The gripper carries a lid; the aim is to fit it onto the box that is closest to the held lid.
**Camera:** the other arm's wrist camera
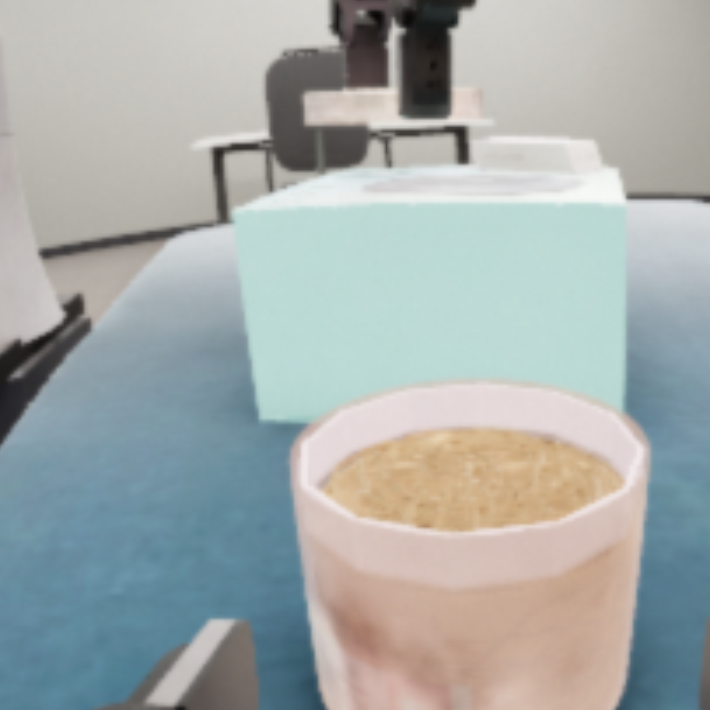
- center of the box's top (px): (453, 178)
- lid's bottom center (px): (393, 120)
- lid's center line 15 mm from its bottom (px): (393, 89)
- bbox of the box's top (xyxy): [230, 166, 626, 208]
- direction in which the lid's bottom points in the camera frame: [0.01, 0.88, 0.47]
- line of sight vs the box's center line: 84 degrees
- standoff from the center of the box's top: 30.4 mm
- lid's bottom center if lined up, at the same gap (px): (451, 117)
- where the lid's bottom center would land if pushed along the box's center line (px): (396, 182)
